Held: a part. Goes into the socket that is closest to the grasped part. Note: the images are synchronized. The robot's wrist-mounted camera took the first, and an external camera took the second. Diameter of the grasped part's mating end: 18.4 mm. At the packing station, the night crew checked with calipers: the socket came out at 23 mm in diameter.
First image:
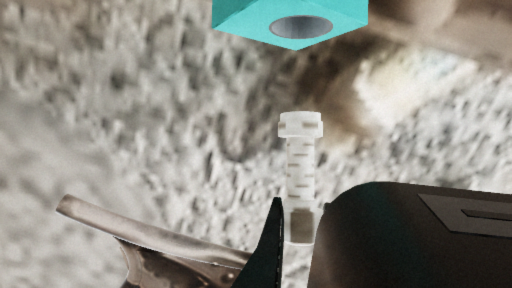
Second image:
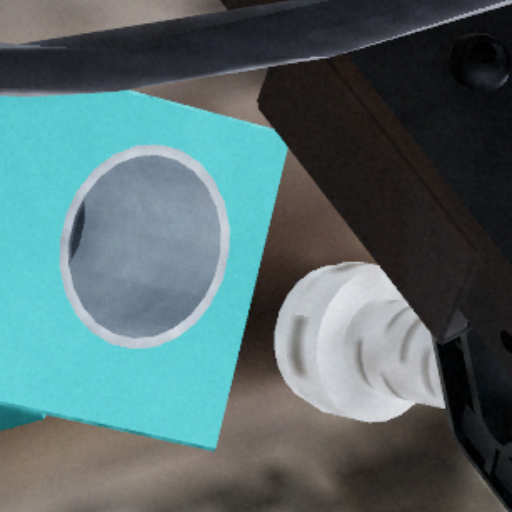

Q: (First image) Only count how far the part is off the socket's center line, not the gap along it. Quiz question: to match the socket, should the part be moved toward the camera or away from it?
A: Toward it
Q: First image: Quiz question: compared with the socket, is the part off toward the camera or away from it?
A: Away from it
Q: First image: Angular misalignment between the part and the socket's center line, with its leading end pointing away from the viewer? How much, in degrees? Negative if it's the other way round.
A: 1
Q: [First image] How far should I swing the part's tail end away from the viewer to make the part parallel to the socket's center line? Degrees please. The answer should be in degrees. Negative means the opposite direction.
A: 1
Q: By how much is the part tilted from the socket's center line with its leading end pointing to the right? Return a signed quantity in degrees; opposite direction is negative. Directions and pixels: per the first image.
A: -1
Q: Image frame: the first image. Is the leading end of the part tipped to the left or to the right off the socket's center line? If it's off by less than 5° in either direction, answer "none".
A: none
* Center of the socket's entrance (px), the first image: (300, 28)
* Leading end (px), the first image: (300, 113)
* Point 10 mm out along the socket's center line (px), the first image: (300, 52)
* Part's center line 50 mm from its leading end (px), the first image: (300, 232)
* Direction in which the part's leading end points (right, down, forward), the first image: [0.01, -1.00, 0.05]
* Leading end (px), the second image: (328, 334)
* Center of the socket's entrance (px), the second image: (145, 246)
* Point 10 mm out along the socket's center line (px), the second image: (191, 256)
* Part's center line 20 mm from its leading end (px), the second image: (431, 355)
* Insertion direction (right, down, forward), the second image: [-0.55, -0.15, 0.82]
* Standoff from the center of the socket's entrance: 33.3 mm
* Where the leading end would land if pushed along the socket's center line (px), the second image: (171, 297)
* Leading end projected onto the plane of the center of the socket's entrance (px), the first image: (301, 35)
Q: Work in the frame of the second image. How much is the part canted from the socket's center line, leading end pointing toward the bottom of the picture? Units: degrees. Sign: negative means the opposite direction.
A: 1
